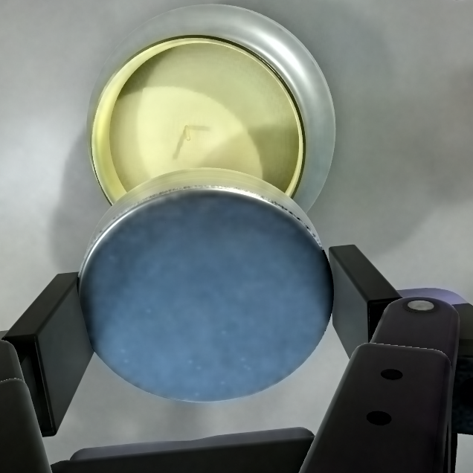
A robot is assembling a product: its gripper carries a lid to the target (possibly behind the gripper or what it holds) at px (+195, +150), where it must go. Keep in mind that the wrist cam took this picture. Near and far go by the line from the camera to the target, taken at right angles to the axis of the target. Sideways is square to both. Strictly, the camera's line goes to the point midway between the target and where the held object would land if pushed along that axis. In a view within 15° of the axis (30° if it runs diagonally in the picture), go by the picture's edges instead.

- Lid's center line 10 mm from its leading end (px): [206, 301]
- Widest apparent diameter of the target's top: 222 px
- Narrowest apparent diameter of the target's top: 213 px
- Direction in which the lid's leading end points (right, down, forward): [-0.04, -0.44, 0.90]
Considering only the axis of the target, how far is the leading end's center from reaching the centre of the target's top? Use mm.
Can't tell exactly when looking along the axis: probably 8 to 24 mm. A look from the side would settle it.
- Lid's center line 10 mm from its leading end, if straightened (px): [199, 295]
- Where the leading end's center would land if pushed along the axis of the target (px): [210, 265]
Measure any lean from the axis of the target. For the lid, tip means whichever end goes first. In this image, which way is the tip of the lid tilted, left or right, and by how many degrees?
Left, 12.1 degrees
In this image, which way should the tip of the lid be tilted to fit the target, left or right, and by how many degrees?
Right, 12.1 degrees
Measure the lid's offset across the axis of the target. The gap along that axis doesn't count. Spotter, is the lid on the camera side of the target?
No
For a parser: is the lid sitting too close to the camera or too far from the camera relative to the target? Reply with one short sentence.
It is too far from the camera.
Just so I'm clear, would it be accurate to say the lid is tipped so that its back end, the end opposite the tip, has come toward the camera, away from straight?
No
